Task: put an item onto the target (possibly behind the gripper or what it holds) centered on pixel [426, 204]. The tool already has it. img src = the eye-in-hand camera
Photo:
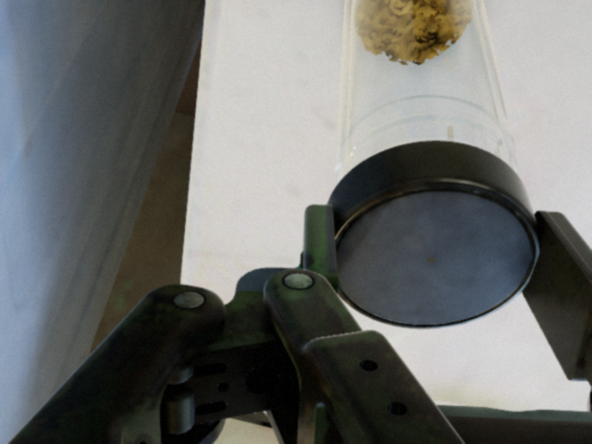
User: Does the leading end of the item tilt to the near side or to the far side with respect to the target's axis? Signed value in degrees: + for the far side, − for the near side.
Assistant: +2
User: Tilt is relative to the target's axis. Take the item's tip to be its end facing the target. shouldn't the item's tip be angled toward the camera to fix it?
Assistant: yes
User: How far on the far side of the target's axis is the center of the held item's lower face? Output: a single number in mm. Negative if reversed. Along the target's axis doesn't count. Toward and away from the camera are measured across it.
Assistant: +0.2
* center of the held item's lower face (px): (425,221)
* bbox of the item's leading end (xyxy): [323, 140, 529, 288]
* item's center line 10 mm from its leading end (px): (429,250)
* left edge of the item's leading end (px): (324,231)
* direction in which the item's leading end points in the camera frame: [0.03, -0.68, 0.73]
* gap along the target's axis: 5.8 mm
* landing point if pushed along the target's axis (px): (424,205)
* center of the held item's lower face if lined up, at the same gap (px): (427,221)
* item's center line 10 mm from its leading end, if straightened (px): (426,251)
